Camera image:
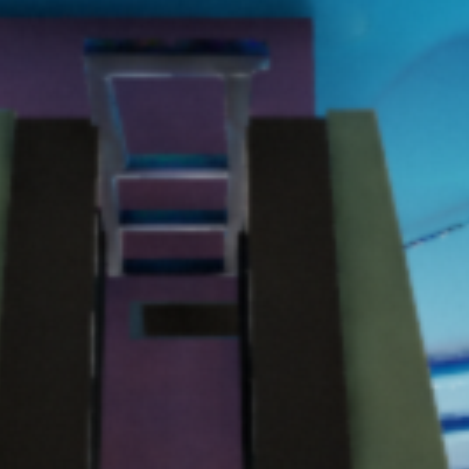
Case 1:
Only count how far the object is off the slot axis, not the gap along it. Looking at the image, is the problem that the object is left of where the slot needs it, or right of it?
It's left of it.
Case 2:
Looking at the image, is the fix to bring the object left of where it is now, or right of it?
The fix is to bring it right.
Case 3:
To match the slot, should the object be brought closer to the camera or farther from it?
Farther
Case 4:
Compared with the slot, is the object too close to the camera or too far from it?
Too close
